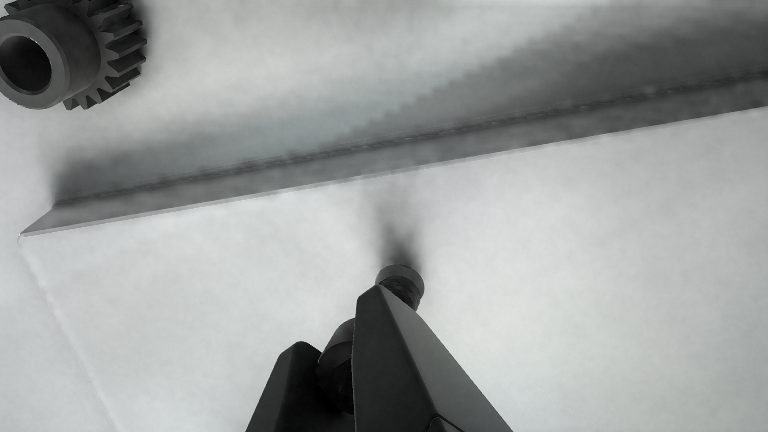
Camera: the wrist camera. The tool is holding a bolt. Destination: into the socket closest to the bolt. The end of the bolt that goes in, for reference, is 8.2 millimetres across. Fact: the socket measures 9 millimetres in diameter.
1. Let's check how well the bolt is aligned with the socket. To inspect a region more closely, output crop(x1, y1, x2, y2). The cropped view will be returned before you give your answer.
crop(370, 240, 470, 340)
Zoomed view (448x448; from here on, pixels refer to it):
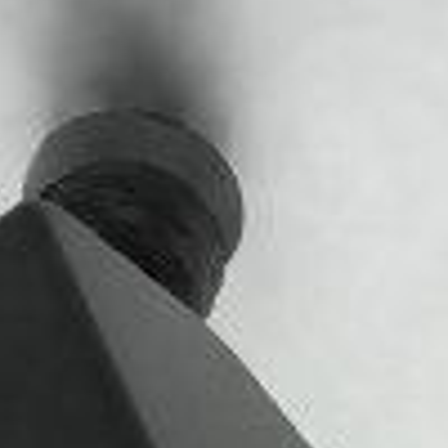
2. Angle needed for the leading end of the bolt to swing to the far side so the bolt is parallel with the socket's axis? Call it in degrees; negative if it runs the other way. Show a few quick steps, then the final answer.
If it were straight, the bolt would be seen about 35° from end-on
It's seen about 28° from end-on
Its tail end leans 35 - 28 = 7° to the near side, so its leading end points to the far side
=> -7
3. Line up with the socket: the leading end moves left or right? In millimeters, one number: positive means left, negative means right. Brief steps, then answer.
Leading end at (127, 247), socket at (132, 207)
Gap along the axis ≈ 2.8 mm
Pushed straight in, it lands at (138, 209)
Its miss has a component of 6.2 px right
Scale that way ≈ 24.46 px/mm
Offset = 6.2 / 24.46 = 0.3 mm
=> +0.3
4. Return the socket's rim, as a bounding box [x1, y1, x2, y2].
[25, 112, 241, 299]
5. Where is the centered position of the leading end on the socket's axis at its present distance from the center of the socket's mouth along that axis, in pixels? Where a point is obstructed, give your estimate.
(121, 244)
